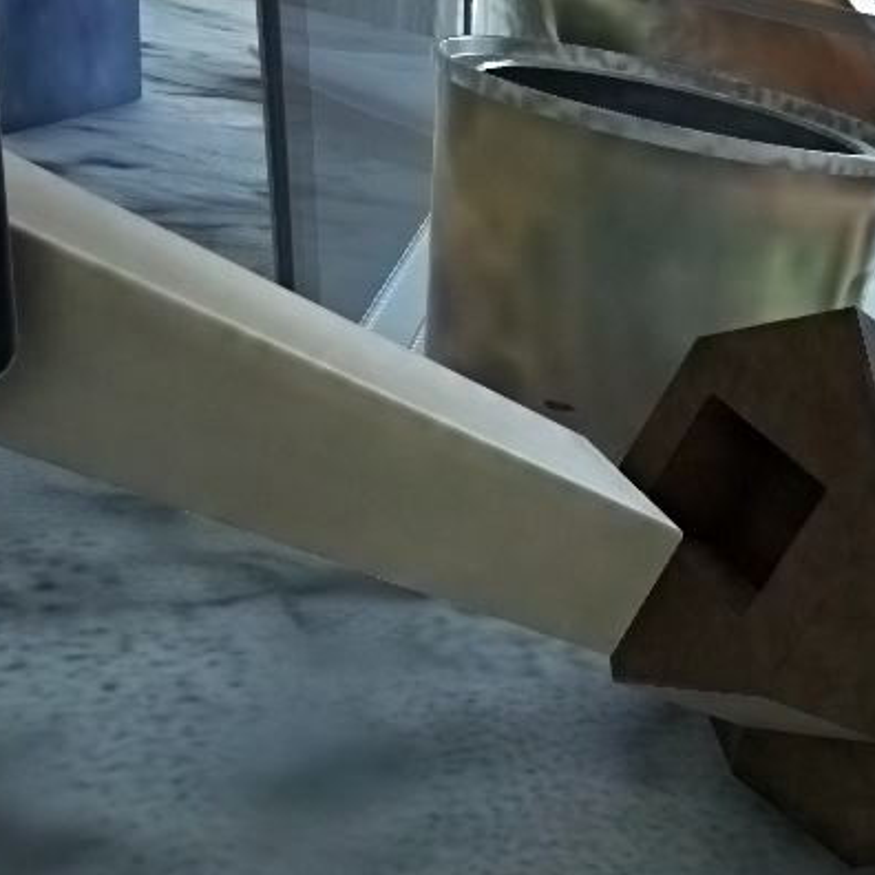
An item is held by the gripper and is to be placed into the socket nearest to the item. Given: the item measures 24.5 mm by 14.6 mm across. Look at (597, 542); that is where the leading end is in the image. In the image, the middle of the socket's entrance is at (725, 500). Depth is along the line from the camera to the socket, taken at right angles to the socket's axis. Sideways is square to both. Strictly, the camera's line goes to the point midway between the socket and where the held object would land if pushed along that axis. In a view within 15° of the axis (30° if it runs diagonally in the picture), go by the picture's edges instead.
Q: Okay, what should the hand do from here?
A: Shift the item 10 mm up in the image and 4 mm away from the camera. Then push it straight in.
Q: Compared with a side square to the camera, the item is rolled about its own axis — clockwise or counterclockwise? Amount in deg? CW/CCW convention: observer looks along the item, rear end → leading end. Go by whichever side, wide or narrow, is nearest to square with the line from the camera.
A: Clockwise, 14 deg
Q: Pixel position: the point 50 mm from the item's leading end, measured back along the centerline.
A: (78, 322)
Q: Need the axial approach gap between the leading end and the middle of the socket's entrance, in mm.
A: 16 mm
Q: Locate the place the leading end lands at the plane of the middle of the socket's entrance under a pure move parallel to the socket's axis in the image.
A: (709, 591)
